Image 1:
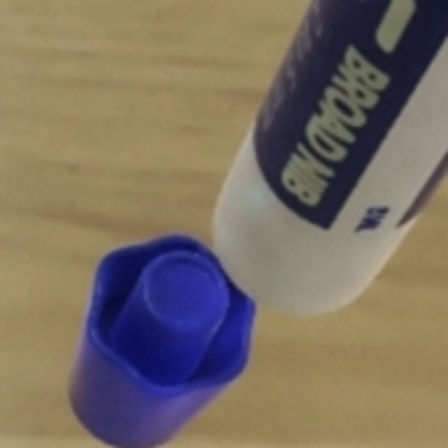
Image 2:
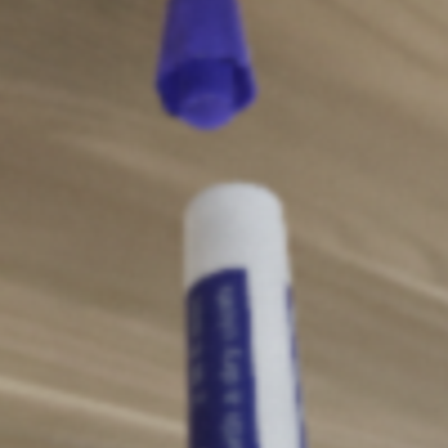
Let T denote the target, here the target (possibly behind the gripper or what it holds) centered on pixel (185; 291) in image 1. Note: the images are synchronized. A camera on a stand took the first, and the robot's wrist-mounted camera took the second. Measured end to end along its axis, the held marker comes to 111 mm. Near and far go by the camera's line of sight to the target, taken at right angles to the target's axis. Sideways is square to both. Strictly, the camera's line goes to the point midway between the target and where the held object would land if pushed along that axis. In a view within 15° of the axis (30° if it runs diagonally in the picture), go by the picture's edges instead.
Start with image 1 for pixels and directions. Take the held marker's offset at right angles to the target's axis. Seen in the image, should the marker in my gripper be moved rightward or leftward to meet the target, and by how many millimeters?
Leftward, 7.0 mm
